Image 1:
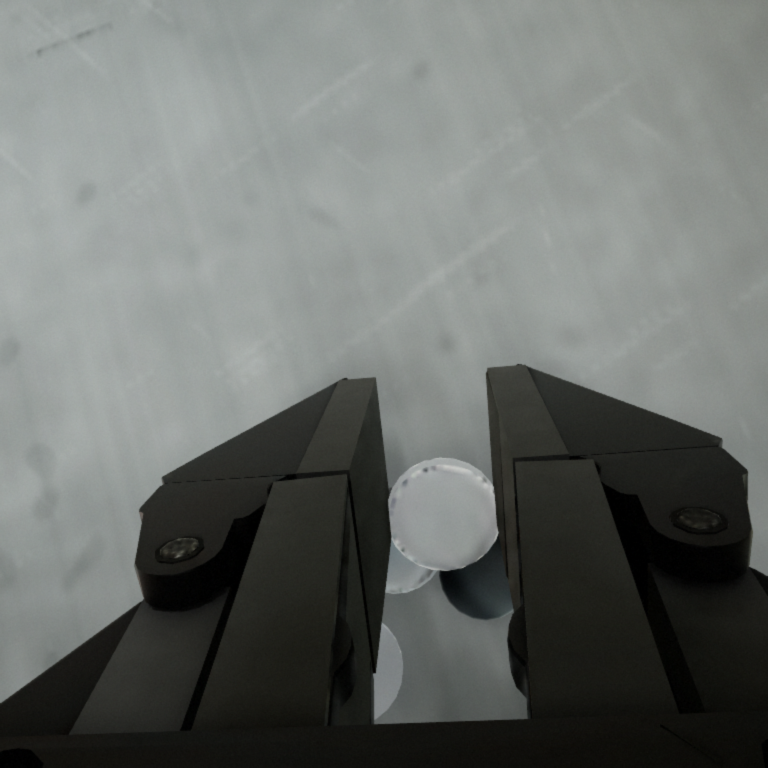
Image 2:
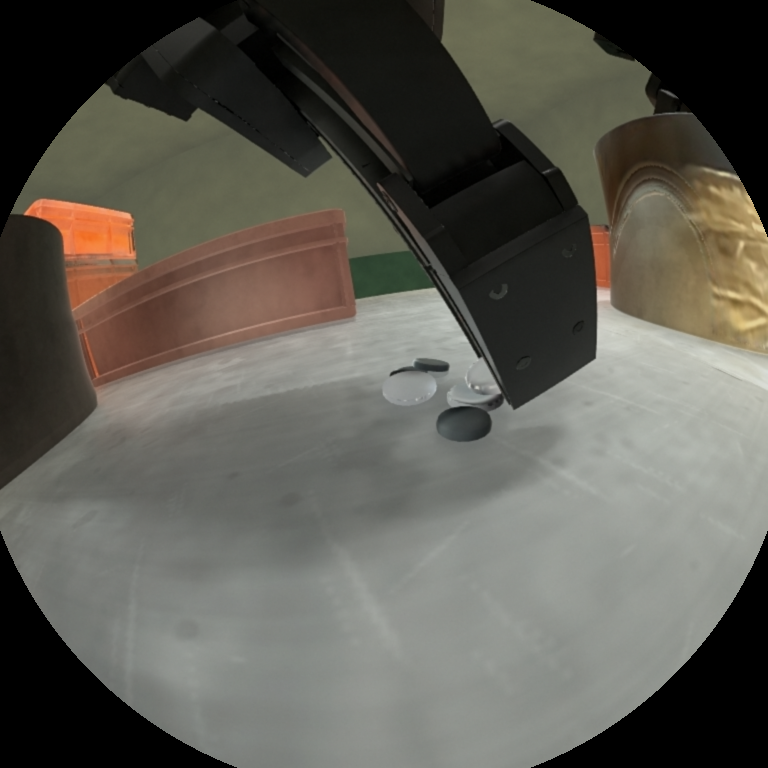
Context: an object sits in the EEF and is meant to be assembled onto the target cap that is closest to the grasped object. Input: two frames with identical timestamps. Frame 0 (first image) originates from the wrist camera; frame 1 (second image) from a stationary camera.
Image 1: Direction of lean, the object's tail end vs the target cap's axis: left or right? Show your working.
Leading end at (443, 512)
10 mm back along its center line: (446, 535)
If it were straight, that would be at (438, 514)
The difference has a component of 6.9 px right
At about 6.47 px/mm, that's 6.9 / 6.47 = 1.1 mm
Its tail end leans asin(1.1 / 10) = 6° that way, so its leading end points left
Answer: right
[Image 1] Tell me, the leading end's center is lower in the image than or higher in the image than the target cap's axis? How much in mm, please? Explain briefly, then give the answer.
Leading end at (443, 512), target cap at (393, 540)
Gap along the axis ≈ 9.5 mm
Pushed straight on, it lands at (446, 510)
Its miss has a component of 29.5 px up in the image
Scale that way ≈ 5.56 px/mm
Offset = 29.5 / 5.56 = 5.3 mm
Answer: higher, 5.3 mm
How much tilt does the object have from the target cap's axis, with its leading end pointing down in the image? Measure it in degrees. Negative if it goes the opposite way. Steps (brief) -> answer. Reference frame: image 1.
Leading end at (443, 512)
10 mm back along its center line: (446, 535)
If it were straight, that would be at (438, 514)
The difference has a component of 21.2 px down in the image
At about 6.59 px/mm, that's 21.2 / 6.59 = 3.2 mm
Its tail end leans asin(3.2 / 10) = 19° that way, so its leading end points up in the image
Answer: -19
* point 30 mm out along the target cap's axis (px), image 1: (363, 554)
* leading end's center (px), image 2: (498, 373)
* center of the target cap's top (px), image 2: (475, 391)
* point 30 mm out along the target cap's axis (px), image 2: (471, 299)
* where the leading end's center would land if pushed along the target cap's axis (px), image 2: (498, 403)
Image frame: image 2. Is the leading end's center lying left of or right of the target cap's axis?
right
